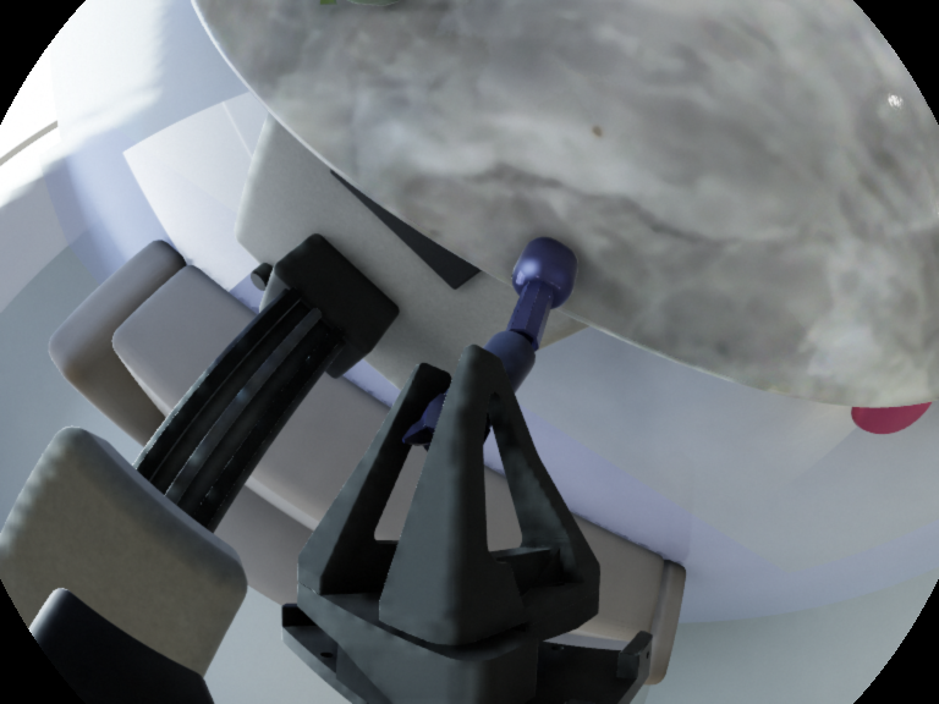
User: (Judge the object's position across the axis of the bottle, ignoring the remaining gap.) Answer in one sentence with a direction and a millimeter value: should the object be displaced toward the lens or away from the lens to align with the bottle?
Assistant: It should be displaced 2.4 mm away from the lens.
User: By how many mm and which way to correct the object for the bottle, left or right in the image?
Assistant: 1.8 mm right
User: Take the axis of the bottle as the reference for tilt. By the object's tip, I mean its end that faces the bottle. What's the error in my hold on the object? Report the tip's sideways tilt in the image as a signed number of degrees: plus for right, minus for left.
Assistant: 9°
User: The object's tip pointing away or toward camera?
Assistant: away
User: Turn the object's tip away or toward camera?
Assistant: toward
